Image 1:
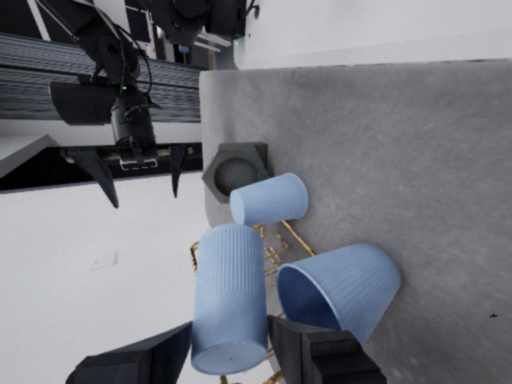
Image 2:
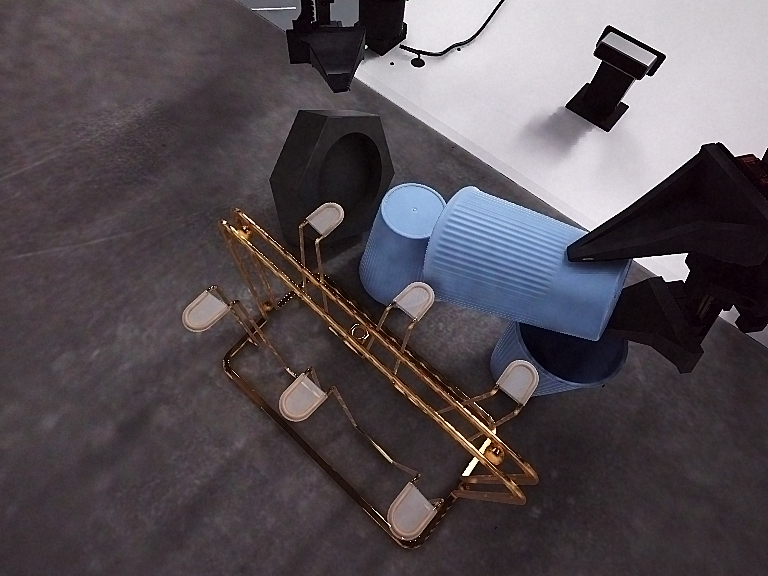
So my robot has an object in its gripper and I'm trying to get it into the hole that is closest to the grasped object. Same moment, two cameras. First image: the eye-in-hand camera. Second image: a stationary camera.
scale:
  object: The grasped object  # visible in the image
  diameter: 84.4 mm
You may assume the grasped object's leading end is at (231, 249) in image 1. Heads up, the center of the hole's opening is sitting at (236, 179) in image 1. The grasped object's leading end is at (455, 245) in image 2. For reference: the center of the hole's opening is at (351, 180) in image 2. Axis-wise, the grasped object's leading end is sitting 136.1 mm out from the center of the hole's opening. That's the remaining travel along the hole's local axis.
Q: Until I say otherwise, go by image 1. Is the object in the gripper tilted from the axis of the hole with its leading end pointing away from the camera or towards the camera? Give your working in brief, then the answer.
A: If it were straight, the object would be seen about 49° from end-on
It's seen about 46° from end-on
Its back end leans 49 - 46 = 3° towards the camera, so its leading end points away from the camera
Answer: Away
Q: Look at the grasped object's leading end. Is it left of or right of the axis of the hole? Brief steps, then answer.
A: Leading end at (231, 249), hole at (236, 179)
Gap along the axis ≈ 136.1 mm
Pushed straight in, it lands at (232, 194)
Its miss has a component of 4.2 px left
Scale that way ≈ 0.52 px/mm
Offset = 4.2 / 0.52 = 8.1 mm
Answer: Left
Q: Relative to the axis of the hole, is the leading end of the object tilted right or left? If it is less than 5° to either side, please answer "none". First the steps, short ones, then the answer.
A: Leading end at (231, 249)
50 mm back along its center line: (231, 285)
If it were straight, that would be at (230, 287)
The difference has a component of 0.4 px right
At about 0.98 px/mm, that's 0.4 / 0.98 = 0.4 mm
Its back end leans asin(0.4 / 50) = 0° that way
Answer: none
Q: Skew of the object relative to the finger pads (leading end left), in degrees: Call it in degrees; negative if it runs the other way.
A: 1
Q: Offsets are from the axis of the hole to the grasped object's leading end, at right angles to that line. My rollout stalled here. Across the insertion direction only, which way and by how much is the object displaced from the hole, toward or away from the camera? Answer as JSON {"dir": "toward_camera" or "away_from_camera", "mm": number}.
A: {"dir": "away_from_camera", "mm": 34.5}
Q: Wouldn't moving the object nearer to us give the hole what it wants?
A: Yes
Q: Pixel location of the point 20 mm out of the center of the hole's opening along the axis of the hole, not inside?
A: (236, 183)
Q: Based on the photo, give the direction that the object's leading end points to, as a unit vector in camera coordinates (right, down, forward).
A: [-0.12, -0.46, 0.88]
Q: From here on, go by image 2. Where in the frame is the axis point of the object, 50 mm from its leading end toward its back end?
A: (522, 266)
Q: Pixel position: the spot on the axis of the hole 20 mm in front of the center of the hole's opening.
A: (367, 185)
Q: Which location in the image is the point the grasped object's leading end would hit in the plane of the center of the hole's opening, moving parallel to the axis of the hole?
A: (324, 197)
